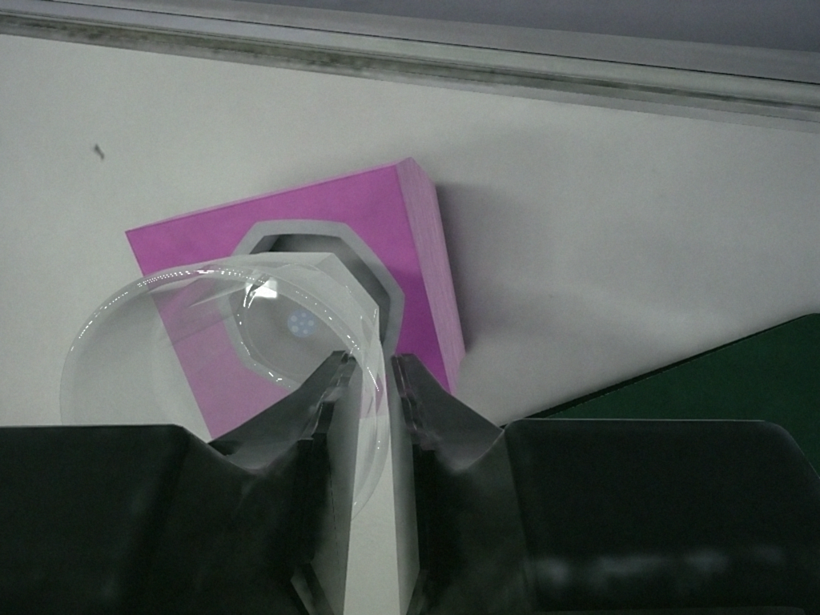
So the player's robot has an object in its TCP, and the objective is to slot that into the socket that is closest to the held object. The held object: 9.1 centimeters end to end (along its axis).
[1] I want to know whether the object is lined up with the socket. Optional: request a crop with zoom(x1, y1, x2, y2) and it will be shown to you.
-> zoom(40, 150, 470, 580)
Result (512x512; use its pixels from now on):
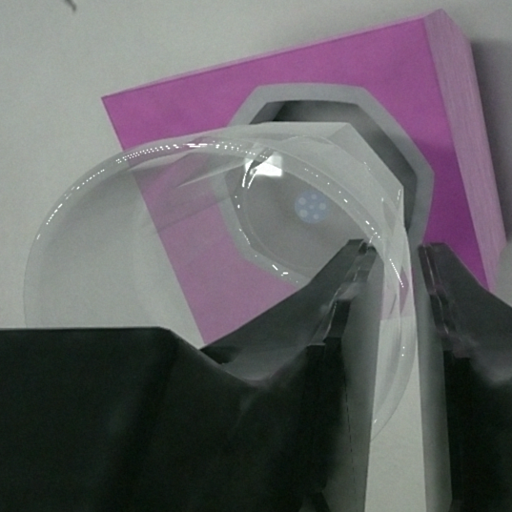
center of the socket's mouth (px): (319, 194)
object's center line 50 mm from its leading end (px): (272, 259)
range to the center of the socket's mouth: 22.8 cm
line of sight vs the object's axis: 22°
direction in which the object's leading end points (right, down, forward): [0.02, -0.27, 0.96]
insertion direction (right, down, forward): [0.15, -0.34, 0.93]
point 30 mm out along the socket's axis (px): (289, 227)
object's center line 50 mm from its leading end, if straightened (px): (251, 271)
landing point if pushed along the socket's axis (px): (320, 196)
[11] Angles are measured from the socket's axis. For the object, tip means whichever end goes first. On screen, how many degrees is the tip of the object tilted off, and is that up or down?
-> 5°, down
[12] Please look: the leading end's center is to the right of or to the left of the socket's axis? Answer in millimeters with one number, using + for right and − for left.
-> 0
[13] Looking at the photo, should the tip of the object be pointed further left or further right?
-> It should be pointed further right.
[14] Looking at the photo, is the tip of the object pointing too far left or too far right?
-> It's pointing too far left.
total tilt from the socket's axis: 9°
